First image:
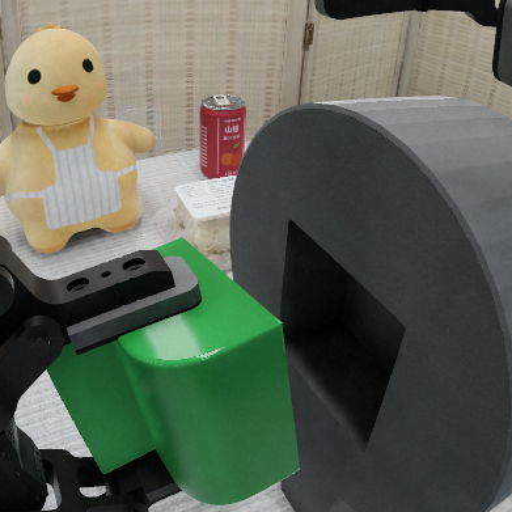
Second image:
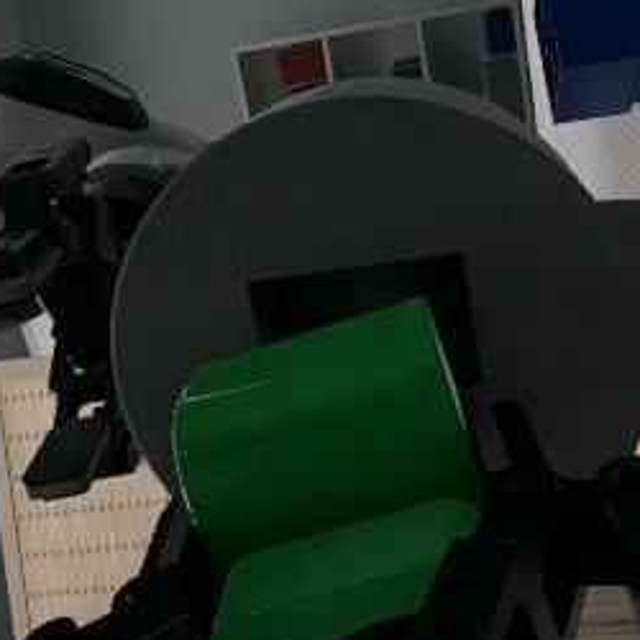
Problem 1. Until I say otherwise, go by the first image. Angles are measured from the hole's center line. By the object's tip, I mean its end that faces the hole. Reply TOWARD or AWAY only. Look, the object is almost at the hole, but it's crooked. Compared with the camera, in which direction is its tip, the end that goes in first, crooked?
TOWARD

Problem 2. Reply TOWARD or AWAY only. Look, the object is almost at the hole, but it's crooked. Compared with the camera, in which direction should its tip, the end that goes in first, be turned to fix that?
AWAY

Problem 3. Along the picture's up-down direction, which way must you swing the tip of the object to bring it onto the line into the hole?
Downward

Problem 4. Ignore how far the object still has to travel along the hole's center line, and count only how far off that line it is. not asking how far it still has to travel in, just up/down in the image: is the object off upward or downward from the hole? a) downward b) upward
b
